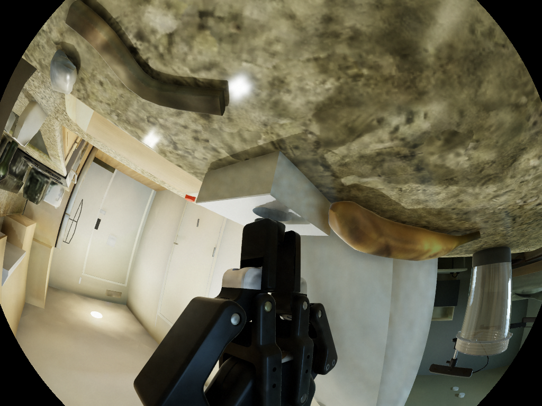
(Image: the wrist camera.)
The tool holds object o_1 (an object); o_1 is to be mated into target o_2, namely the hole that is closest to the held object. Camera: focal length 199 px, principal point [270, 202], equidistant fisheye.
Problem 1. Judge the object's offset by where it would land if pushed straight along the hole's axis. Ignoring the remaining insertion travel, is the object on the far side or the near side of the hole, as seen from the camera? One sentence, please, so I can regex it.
It is on the far side.

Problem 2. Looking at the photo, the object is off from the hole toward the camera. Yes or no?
No
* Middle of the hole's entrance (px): [272, 214]
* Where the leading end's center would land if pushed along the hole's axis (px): [271, 218]
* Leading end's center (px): [270, 223]
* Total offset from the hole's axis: 7.6 mm
